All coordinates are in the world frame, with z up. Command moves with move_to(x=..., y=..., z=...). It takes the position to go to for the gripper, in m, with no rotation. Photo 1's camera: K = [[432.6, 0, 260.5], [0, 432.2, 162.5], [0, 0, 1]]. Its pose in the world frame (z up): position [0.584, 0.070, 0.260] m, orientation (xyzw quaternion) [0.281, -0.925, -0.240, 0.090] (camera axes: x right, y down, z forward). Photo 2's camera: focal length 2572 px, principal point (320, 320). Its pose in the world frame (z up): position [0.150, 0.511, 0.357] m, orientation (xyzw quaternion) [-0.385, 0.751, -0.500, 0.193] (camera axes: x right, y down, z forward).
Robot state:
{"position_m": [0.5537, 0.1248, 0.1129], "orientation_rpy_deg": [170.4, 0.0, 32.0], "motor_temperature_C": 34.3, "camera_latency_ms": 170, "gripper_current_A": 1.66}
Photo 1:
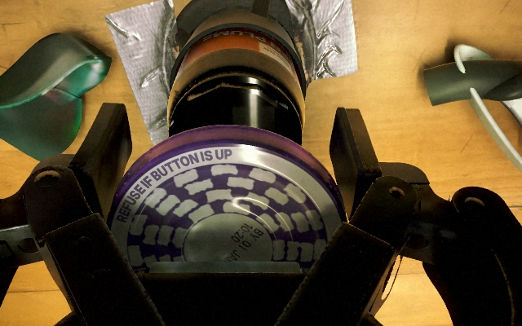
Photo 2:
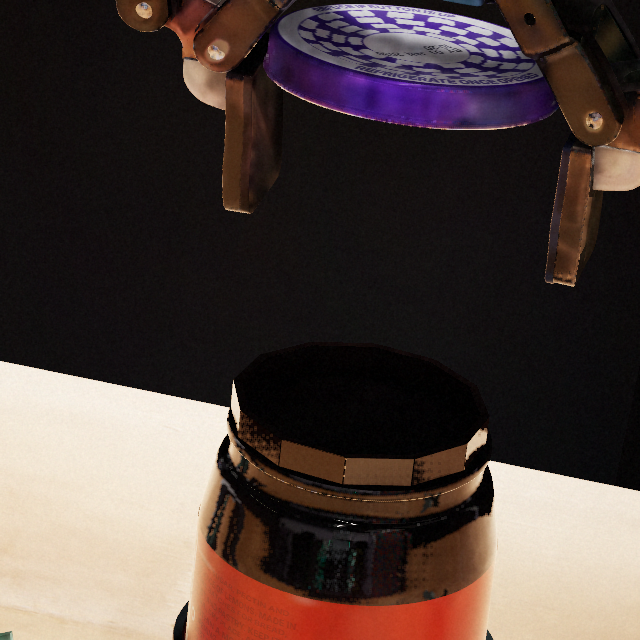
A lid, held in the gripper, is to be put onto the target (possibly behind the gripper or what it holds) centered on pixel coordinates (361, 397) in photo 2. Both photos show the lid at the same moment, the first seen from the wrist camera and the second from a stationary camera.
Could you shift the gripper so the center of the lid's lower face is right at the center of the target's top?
move_to(x=0.5476, y=0.1349, z=0.0390)
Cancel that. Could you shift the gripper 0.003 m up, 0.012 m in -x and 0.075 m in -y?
move_to(x=0.5417, y=0.0498, z=0.1159)
